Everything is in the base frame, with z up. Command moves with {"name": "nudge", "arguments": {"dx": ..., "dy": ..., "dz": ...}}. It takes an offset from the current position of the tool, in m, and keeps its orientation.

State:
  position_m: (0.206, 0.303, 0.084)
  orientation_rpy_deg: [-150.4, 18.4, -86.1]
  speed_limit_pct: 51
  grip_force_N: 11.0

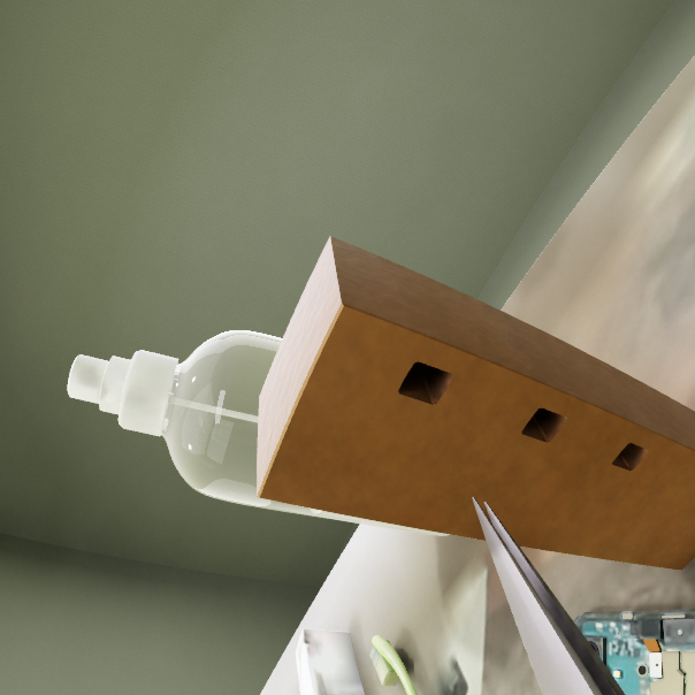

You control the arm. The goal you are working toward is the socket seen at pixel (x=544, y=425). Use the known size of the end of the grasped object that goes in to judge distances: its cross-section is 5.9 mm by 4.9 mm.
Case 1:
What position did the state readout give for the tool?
(0.206, 0.303, 0.084)
